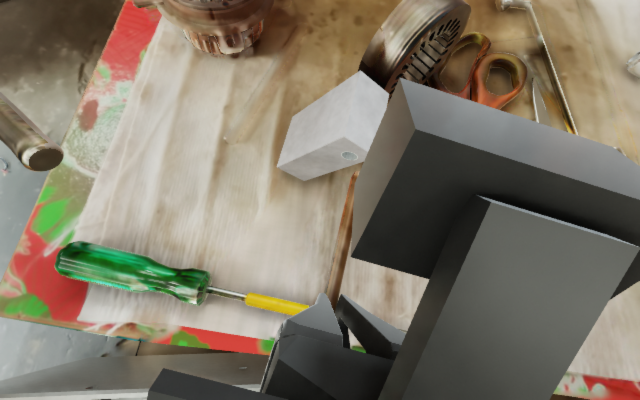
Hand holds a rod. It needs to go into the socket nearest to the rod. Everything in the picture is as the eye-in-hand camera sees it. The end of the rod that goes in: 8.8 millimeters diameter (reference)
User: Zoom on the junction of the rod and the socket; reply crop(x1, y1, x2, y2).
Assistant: crop(300, 100, 410, 210)
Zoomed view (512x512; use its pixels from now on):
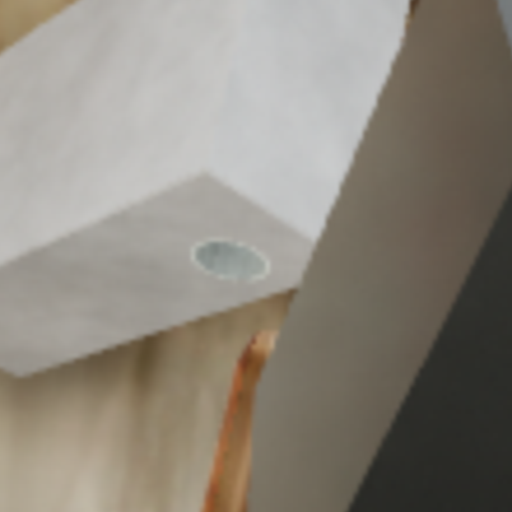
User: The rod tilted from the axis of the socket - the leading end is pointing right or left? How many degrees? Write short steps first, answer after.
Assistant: Leading end at (273, 341)
10 mm back along its center line: (258, 406)
If it were straight, that would be at (259, 406)
The difference has a component of 0.6 px left
At about 7.29 px/mm, that's 0.6 / 7.29 = 0.1 mm
Its back end leans asin(0.1 / 10) = 1° that way, so its leading end points right
Final answer: right, 1°
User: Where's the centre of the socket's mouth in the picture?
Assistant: (230, 260)
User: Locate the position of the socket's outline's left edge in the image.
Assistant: (193, 253)
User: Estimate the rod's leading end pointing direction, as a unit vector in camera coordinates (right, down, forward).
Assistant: [0.24, -0.92, 0.32]
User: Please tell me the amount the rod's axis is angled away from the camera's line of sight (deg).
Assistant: 65°
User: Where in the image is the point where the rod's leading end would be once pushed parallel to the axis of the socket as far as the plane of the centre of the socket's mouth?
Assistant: (289, 266)
